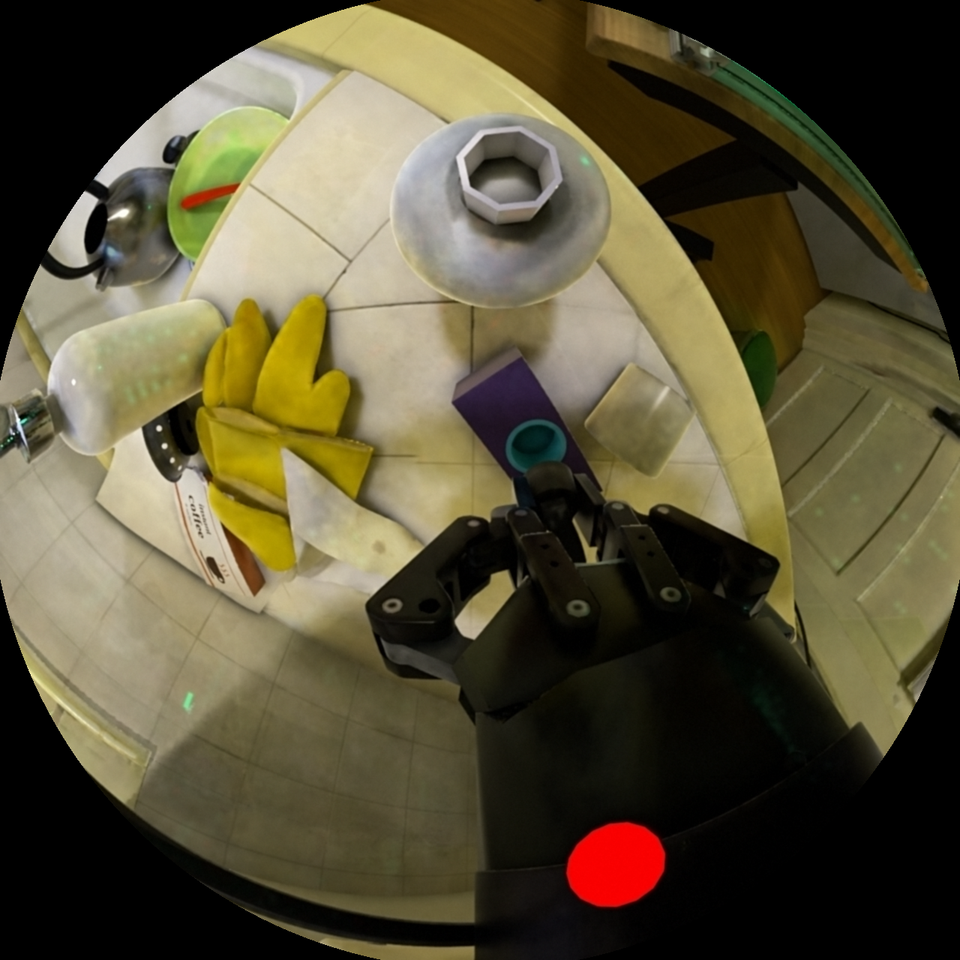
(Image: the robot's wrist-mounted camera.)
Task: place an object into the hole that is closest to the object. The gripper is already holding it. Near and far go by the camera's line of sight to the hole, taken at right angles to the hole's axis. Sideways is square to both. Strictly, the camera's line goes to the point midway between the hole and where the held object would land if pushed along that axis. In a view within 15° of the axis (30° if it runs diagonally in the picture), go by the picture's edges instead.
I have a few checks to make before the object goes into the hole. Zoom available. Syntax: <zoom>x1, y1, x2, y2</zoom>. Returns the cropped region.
<zoom>430, 390, 630, 590</zoom>
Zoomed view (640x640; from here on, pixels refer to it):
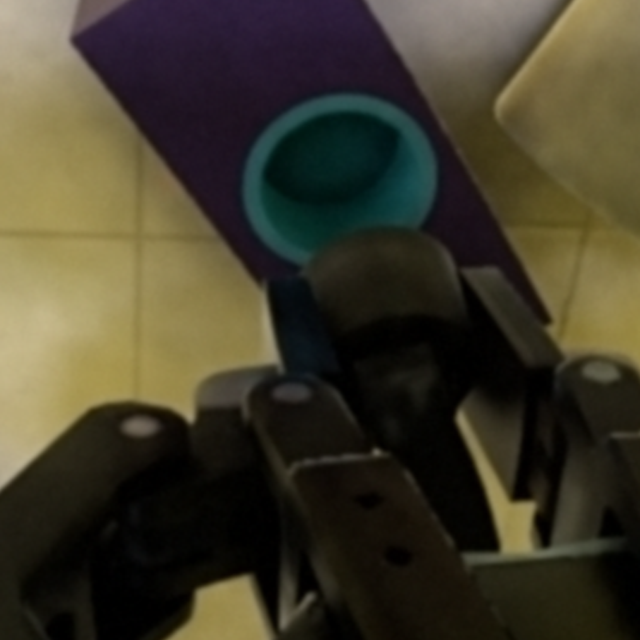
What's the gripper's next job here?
Tilt the object's tail end 9 degrees nearer to the camera, pivoting on its leading end. Shift the object 0.005 m nearer to the camera. Then slide it straight in.
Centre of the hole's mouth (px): (340, 185)
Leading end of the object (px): (374, 288)
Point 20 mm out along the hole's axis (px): (357, 239)
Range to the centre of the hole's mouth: 19.8 cm
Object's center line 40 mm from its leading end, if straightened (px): (421, 447)
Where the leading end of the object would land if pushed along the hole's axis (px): (349, 208)
